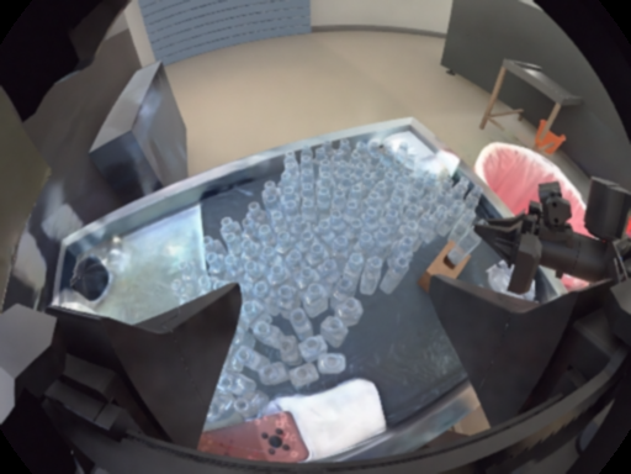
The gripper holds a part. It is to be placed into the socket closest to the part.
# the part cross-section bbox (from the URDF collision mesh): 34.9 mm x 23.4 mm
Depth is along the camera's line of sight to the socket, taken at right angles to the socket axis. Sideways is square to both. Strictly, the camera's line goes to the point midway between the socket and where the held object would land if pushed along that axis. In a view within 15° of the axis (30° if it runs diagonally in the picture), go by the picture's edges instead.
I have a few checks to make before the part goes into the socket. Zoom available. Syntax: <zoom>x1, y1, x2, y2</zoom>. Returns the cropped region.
<zoom>410, 180, 540, 310</zoom>
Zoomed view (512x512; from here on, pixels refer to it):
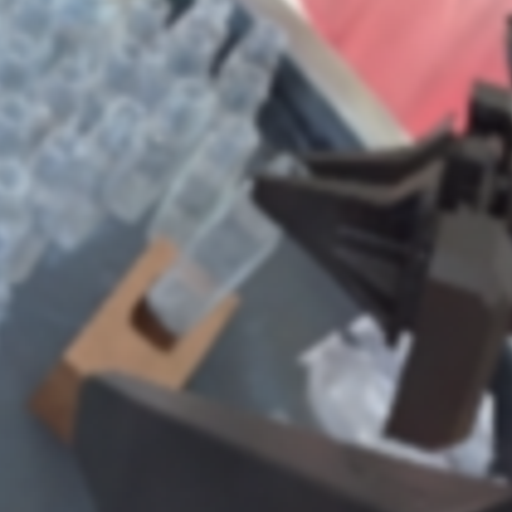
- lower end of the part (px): (173, 304)
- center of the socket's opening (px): (167, 312)
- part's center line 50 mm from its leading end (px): (247, 227)
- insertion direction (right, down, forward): [0.03, 0.55, 0.84]

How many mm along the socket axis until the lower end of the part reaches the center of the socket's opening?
Hard to tell from this far: about 0 to 35 mm. A closer look would settle it.
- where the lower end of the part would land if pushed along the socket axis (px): (166, 312)

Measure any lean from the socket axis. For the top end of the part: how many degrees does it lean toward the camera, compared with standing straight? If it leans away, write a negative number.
-16°

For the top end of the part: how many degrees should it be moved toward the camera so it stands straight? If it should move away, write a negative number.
+16°

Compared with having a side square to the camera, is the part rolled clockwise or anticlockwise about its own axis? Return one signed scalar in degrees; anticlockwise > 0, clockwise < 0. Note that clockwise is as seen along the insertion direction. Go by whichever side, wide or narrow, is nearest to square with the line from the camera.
5

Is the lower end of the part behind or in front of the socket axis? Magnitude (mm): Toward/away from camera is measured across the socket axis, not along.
Hard to tell from this view: probably between 8.0 mm in front and 3.0 mm behind. A closer look or another angle would help.
